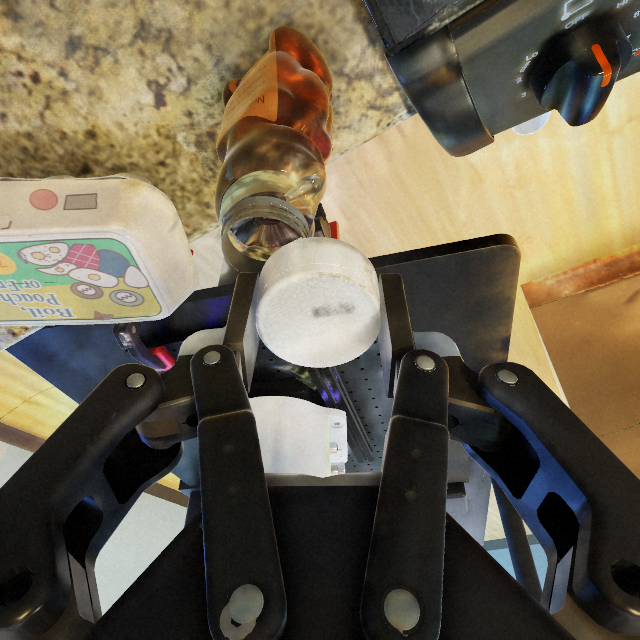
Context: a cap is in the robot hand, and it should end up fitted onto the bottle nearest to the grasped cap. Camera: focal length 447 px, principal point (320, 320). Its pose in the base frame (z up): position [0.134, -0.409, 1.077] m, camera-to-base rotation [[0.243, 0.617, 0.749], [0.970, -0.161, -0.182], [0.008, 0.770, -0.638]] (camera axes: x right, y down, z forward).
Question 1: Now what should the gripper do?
Tilt the cap's rear end 10° farther from the camera, pivoting on its leading end. Move the cap 20.2 mm left and 5.9 mm farther from the camera. Then slide it straight on.
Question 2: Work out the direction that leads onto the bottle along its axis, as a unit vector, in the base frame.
[0.00, 0.00, -1.00]
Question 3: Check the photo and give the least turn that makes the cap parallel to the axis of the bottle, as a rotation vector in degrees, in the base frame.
[3, 10, 0]
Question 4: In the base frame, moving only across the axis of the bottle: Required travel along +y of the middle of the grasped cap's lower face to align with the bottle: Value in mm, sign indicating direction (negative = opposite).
-21.0
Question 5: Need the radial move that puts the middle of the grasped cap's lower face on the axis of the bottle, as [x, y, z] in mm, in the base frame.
[-1.0, -21.0, 0.0]
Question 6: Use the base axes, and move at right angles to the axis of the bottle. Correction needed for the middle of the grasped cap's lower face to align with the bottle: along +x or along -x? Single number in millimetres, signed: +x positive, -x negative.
-1.0
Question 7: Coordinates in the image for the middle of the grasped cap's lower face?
(318, 288)
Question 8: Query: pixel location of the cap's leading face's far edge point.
(313, 333)
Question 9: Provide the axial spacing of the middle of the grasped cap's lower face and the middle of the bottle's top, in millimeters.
24.7 mm
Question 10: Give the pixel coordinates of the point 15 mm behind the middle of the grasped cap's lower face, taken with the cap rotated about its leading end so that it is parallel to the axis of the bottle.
(318, 322)
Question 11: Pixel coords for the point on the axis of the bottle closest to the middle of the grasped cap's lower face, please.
(259, 297)
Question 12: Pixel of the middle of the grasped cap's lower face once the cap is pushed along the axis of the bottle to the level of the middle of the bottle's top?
(317, 241)
